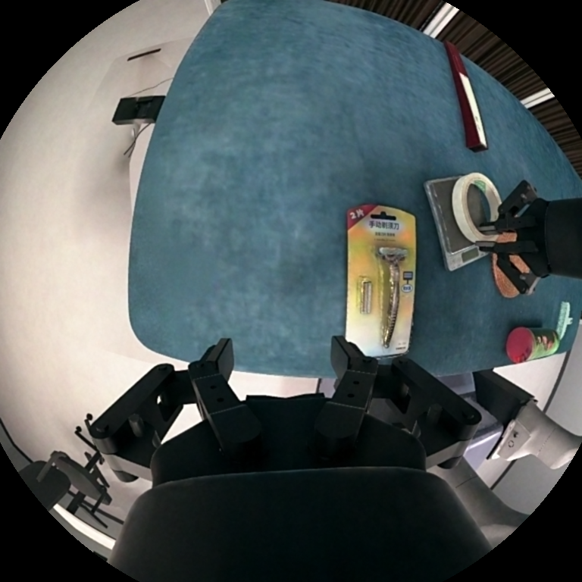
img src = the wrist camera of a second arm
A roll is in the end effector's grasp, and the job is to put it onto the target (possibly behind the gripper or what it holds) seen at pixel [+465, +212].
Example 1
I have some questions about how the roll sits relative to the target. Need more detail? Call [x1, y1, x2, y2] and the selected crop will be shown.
[380, 140, 530, 290]
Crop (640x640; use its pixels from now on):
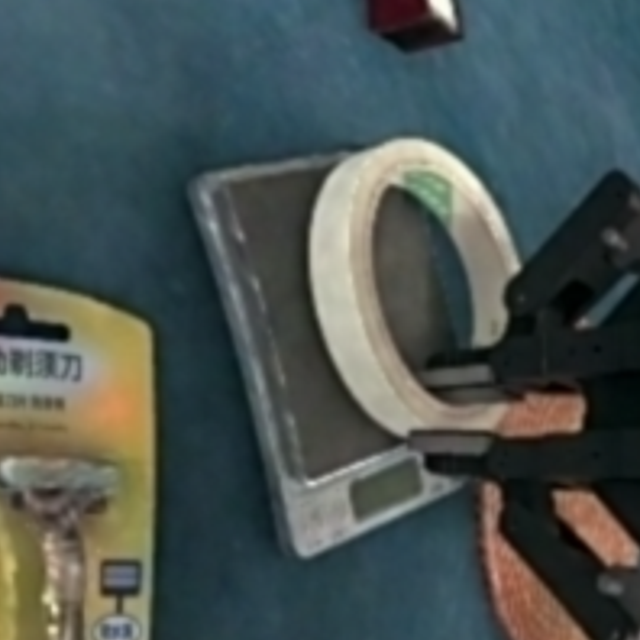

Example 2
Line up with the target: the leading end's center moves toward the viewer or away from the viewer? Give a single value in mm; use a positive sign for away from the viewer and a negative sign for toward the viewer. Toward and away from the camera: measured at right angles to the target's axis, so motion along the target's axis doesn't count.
-19

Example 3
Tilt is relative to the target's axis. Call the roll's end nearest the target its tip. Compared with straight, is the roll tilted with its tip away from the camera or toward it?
It's tilted with its tip away from the camera.

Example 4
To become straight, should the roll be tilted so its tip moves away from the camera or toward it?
It should be tilted so its tip moves toward the camera.

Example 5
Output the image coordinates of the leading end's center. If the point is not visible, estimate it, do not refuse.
(407, 293)

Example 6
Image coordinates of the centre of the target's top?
(366, 306)

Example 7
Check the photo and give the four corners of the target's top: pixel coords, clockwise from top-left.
(220, 178), (406, 152), (475, 419), (305, 489)

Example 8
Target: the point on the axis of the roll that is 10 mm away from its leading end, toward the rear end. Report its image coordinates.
(427, 290)

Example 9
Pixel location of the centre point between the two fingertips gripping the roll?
(440, 417)

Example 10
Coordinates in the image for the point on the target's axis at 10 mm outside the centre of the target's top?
(387, 303)

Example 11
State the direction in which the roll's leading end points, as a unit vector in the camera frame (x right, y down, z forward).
[-0.02, -0.17, 0.99]

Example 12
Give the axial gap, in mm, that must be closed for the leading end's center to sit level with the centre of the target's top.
5 mm

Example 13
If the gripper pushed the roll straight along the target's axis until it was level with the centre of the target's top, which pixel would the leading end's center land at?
(397, 295)

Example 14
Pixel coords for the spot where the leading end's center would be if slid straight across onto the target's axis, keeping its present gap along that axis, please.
(377, 305)

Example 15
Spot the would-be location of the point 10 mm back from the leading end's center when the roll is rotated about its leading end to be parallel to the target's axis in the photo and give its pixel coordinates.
(428, 290)
